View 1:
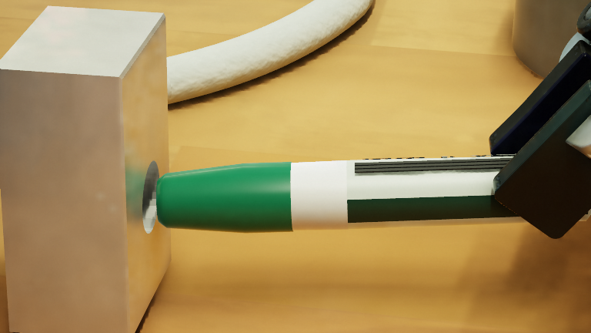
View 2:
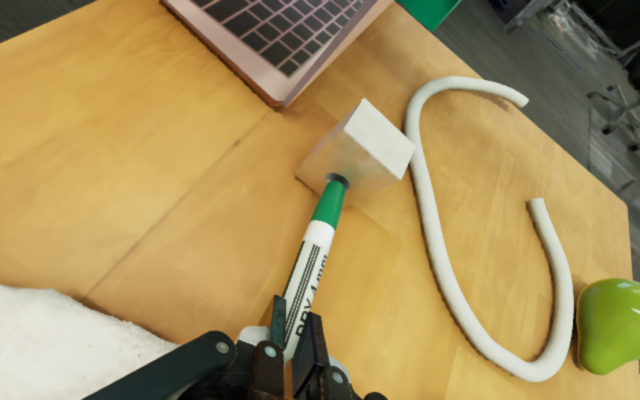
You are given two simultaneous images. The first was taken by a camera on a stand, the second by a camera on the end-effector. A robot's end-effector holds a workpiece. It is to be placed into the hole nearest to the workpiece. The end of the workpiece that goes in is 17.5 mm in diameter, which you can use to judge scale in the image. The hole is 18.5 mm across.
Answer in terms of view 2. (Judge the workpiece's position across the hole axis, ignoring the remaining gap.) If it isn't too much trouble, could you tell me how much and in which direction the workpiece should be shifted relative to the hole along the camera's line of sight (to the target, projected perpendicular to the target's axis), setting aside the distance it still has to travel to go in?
1.6 mm toward the camera
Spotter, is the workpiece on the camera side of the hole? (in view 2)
No
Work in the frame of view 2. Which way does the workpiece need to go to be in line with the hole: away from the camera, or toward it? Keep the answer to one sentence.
It needs to go toward the camera.
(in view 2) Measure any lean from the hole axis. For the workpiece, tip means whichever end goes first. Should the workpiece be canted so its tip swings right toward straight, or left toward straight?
Right
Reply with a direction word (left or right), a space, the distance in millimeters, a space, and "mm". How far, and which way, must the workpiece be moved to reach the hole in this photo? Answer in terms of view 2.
left 0.6 mm
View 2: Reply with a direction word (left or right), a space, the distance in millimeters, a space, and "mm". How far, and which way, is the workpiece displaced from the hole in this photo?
right 0.6 mm
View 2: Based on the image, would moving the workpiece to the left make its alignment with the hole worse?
No
